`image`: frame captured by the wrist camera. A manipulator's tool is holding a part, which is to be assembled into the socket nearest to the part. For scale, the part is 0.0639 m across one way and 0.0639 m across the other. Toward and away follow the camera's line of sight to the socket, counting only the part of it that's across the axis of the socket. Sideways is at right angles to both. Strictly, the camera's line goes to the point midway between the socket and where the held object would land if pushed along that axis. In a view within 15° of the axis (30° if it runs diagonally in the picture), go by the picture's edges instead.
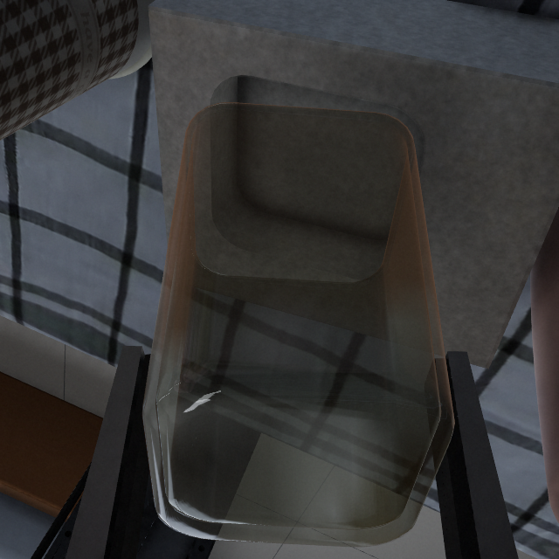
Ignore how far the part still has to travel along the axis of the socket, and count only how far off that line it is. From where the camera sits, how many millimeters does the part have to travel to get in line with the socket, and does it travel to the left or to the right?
1 mm, to the right

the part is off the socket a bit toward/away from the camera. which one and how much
toward, 1 mm

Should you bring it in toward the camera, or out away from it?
Out away from it

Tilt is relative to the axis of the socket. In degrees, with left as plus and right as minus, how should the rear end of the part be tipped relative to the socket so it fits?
+16.2°

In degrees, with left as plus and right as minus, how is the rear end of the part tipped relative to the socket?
-16.2°

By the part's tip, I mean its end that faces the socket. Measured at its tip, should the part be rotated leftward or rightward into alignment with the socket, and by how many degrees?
Rightward, 16.2°
